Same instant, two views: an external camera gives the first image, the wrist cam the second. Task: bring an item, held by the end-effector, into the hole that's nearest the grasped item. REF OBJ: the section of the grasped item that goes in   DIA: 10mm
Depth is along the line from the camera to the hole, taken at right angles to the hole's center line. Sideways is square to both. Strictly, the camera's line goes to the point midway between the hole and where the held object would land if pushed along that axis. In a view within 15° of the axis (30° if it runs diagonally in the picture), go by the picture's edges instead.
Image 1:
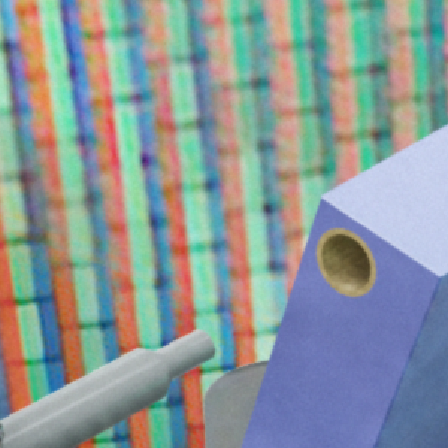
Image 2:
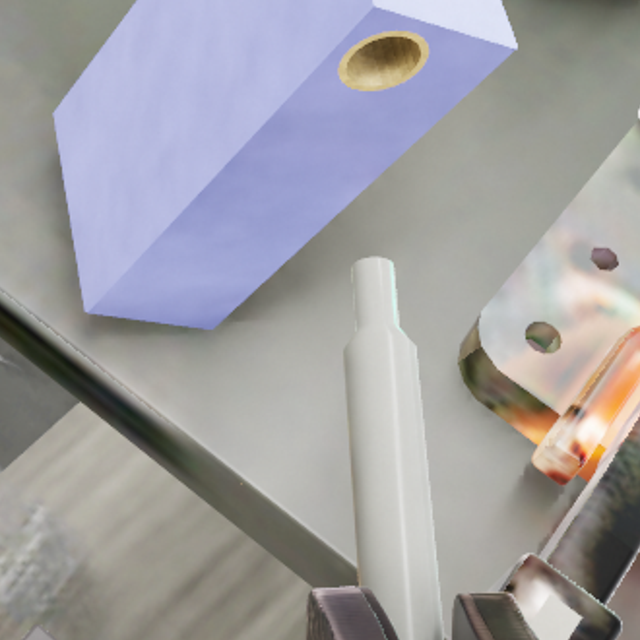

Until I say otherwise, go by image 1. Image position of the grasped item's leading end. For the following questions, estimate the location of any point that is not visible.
[204, 344]

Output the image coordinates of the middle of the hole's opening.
[345, 262]

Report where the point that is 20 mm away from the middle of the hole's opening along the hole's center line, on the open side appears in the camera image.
[281, 302]

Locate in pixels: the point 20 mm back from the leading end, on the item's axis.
[119, 389]

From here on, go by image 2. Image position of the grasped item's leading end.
[372, 267]

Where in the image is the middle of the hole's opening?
[383, 61]

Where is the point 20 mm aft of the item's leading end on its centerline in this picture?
[383, 397]

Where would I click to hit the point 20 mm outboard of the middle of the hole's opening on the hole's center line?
[416, 169]

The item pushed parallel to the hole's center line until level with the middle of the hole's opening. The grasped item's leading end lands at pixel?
[321, 86]

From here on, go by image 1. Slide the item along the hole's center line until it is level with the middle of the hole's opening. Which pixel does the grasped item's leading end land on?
[311, 278]

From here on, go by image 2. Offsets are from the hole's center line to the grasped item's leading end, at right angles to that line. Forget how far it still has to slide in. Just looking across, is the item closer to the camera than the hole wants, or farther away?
farther away

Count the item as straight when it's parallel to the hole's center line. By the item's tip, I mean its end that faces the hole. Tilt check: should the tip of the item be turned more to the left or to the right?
left

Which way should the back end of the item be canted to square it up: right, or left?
It should be canted right.
